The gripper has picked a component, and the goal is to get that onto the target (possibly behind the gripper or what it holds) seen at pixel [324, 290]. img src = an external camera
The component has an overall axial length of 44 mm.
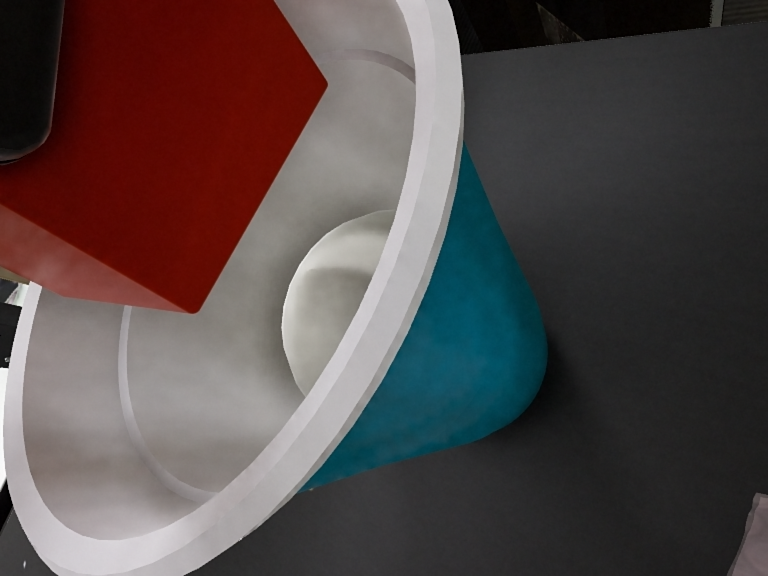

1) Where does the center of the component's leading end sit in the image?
(192, 197)
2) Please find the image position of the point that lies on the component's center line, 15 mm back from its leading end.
(110, 129)
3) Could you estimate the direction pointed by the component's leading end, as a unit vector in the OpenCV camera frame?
[0.48, 0.52, 0.71]
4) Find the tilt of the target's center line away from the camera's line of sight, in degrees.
46
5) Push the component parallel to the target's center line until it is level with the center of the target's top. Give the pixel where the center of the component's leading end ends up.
(325, 266)
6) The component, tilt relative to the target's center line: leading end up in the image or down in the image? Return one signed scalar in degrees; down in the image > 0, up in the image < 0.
13
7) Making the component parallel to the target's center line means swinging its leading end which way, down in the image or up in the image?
Up
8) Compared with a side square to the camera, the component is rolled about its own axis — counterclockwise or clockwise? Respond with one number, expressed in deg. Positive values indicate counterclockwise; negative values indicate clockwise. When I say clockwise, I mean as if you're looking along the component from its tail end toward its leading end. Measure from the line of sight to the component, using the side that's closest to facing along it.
25
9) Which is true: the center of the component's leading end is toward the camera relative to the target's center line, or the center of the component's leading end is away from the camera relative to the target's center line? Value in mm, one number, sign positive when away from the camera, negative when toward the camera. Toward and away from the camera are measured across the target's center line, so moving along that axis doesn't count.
3.5
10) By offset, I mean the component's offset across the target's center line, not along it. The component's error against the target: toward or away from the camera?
Away
